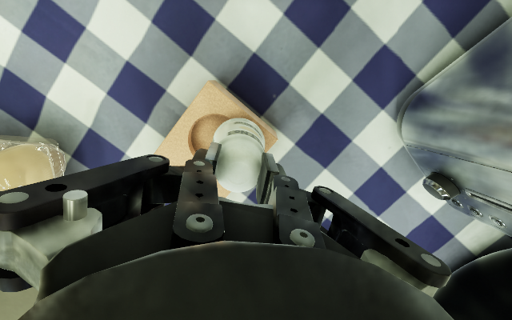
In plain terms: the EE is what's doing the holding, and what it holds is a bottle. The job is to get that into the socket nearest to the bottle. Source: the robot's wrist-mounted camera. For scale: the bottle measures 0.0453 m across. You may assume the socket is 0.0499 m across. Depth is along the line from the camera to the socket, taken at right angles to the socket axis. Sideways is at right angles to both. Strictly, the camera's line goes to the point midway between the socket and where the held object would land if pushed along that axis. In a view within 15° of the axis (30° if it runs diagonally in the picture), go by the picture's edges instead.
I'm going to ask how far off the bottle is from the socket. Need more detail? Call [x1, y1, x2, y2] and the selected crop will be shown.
[170, 70, 350, 250]
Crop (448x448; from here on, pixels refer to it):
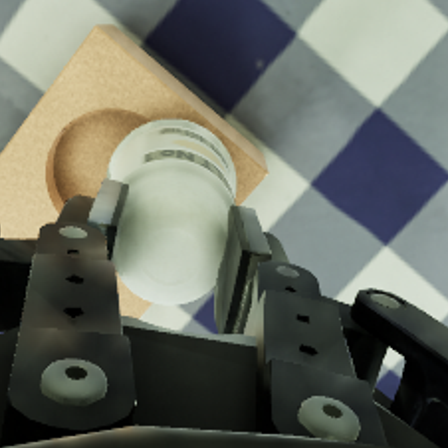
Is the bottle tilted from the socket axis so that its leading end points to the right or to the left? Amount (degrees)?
Left, 4 deg
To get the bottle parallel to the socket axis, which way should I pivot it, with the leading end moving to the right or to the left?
Right
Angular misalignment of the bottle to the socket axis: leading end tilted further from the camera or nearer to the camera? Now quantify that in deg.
Further, 2 deg
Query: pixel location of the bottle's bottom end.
(171, 183)
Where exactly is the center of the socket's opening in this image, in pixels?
(115, 179)
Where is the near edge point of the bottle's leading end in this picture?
(201, 125)
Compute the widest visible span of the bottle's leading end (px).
129 px
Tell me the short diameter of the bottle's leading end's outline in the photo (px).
125 px
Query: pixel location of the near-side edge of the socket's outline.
(145, 116)
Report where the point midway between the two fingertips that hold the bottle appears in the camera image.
(171, 227)
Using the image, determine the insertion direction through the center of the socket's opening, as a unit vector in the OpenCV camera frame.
[0.01, -0.31, 0.95]
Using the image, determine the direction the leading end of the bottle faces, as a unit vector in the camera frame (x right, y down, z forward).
[-0.06, -0.31, 0.95]
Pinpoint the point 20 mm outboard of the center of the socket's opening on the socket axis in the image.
(104, 194)
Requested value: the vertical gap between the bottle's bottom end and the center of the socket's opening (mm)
2.6 mm
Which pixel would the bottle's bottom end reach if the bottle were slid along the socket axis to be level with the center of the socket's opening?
(172, 181)
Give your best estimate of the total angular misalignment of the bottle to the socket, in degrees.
4 deg
